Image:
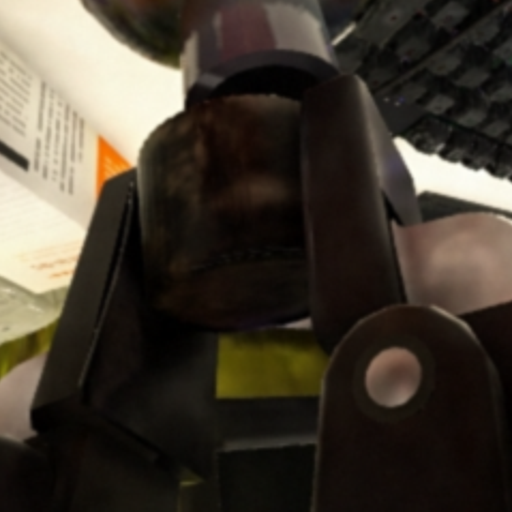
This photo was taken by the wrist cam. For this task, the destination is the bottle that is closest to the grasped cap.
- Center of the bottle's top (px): (265, 106)
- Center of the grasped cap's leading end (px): (239, 157)
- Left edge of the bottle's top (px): (183, 118)
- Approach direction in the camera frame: [-0.17, -0.87, 0.47]
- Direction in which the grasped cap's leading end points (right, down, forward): [-0.17, -0.86, 0.48]
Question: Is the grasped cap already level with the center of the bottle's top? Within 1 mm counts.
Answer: No
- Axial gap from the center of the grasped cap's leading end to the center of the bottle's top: 5.9 mm
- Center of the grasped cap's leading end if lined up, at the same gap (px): (271, 141)
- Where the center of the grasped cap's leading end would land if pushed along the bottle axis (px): (234, 122)
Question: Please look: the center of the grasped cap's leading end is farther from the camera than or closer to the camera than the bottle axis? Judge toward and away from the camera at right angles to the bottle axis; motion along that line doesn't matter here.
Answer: Farther
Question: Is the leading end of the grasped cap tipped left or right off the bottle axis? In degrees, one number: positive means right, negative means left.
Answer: 0
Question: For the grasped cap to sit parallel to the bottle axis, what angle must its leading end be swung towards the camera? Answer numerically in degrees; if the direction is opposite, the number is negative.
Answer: 1
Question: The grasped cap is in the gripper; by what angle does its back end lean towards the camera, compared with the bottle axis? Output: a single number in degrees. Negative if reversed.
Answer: 1
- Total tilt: 1°
